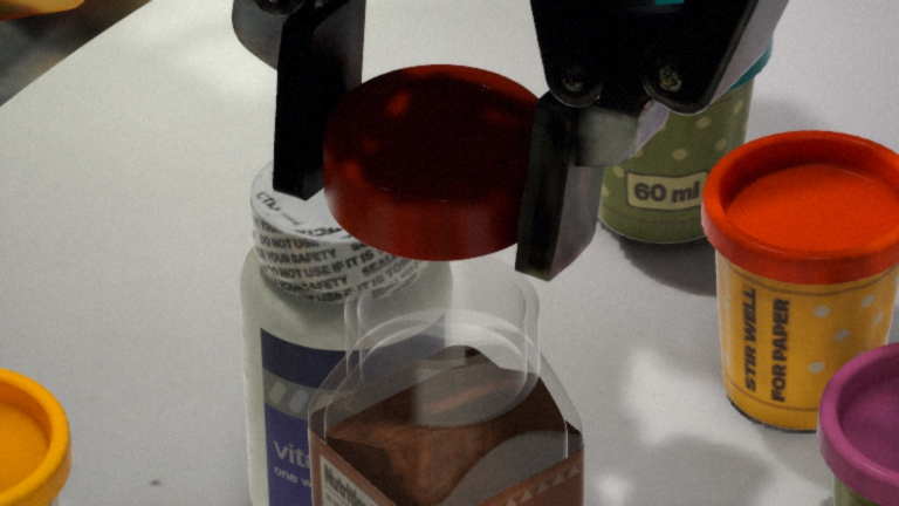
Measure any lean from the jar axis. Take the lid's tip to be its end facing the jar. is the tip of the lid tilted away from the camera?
yes

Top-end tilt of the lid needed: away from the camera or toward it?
The top end needs tilting 3.0° away from the camera.
